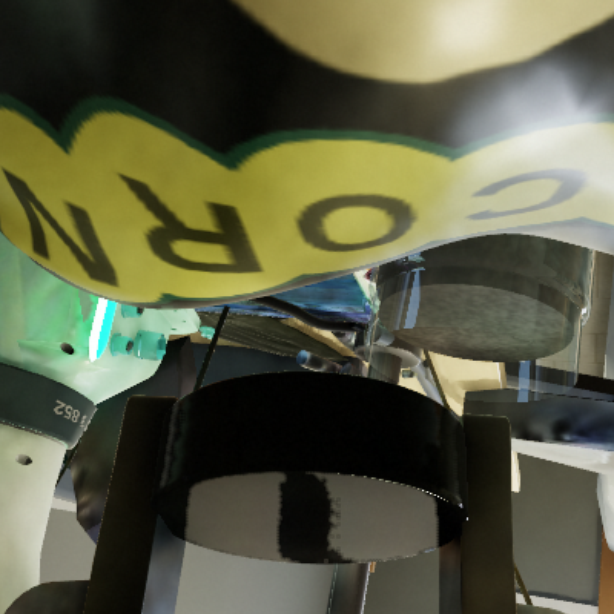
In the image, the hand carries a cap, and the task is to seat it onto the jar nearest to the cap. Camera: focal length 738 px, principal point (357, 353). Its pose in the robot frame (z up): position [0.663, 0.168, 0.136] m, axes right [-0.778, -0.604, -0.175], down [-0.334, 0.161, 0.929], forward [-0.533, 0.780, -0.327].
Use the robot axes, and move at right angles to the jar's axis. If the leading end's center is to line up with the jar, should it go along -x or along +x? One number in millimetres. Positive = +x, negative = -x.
-31.5

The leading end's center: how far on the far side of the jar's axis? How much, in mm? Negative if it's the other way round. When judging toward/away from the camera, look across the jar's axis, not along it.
-21.7

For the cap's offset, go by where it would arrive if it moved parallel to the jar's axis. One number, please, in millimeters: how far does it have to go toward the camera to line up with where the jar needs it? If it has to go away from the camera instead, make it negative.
-21.7 mm

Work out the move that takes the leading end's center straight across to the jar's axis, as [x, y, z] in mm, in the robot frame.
[-31.5, 2.7, 0.0]

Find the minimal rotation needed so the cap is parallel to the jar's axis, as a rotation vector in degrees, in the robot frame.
[-14, 1, 0]

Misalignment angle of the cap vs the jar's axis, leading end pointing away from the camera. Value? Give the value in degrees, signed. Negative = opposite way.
11

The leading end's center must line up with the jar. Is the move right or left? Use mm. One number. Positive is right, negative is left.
23.0

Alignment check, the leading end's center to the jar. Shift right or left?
right

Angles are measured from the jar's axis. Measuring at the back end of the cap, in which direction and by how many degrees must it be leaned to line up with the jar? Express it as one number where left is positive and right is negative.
+9°

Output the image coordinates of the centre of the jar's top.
(473, 327)

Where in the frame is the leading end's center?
(315, 440)

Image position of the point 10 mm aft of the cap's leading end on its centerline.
(311, 505)

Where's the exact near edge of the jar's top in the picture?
(489, 286)

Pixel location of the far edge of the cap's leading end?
(322, 491)

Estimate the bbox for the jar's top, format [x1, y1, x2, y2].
[377, 283, 574, 362]

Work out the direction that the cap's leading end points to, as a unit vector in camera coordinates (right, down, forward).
[0.02, -0.87, 0.50]

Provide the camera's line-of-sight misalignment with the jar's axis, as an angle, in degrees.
68°

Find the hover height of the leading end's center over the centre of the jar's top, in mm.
31.2 mm

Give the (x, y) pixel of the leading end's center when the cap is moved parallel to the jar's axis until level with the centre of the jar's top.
(351, 256)

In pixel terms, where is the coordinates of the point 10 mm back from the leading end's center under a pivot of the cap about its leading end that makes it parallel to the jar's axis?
(301, 507)

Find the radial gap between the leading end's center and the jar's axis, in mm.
31.6 mm
